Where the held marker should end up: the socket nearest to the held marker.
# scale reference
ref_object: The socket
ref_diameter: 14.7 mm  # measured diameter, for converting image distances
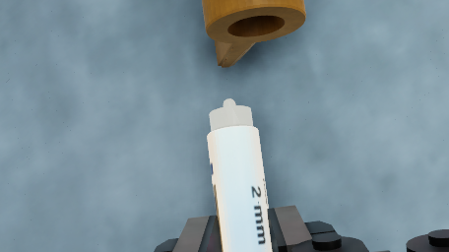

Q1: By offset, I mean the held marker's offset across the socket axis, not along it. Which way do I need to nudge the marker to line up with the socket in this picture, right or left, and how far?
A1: Right, 9.6 mm
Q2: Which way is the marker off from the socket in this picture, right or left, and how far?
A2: Left, 9.6 mm
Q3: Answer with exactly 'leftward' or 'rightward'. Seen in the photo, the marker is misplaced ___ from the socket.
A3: leftward
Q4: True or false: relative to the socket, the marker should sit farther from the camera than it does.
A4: False
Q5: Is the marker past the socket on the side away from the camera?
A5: Yes
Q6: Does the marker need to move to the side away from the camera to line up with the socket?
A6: No
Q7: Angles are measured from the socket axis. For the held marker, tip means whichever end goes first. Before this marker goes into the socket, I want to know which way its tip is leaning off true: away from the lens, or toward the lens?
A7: Away from the lens
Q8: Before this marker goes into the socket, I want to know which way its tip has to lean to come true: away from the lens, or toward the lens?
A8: Toward the lens
